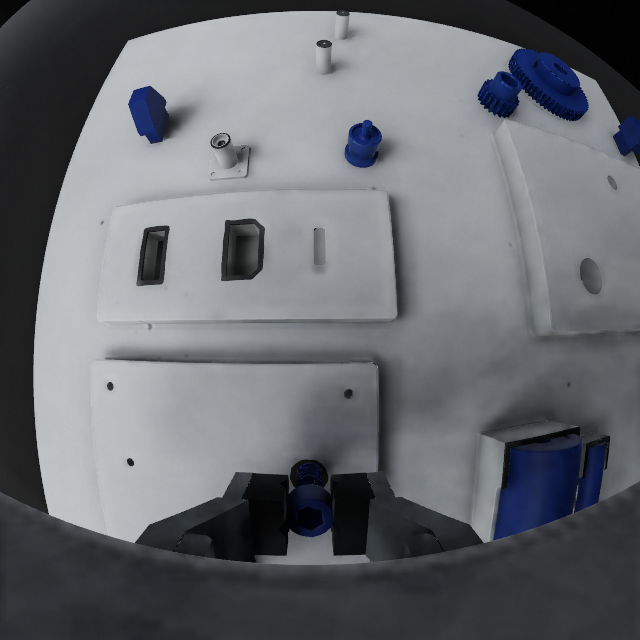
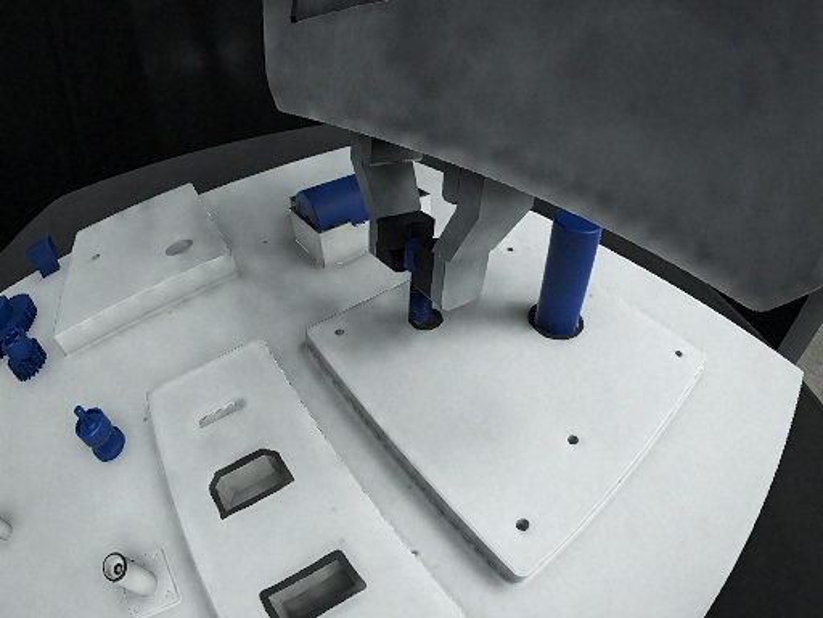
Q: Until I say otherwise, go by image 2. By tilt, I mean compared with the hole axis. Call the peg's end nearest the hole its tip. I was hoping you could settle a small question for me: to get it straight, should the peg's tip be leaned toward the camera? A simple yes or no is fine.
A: No

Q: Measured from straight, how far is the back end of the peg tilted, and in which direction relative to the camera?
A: 4°, away from the camera

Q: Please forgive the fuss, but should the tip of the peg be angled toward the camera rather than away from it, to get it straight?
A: No

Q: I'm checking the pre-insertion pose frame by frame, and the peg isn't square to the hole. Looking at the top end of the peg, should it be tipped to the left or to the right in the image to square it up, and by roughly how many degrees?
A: To the left, about 5°

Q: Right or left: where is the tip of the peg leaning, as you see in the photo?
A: left

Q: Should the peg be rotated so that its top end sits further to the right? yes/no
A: no

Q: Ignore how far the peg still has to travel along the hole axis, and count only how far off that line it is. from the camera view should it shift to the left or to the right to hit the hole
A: to the right

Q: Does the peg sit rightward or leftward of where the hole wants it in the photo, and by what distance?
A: Leftward, 2 mm

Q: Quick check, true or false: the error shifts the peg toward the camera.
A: True

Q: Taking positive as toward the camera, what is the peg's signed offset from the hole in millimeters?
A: +1 mm
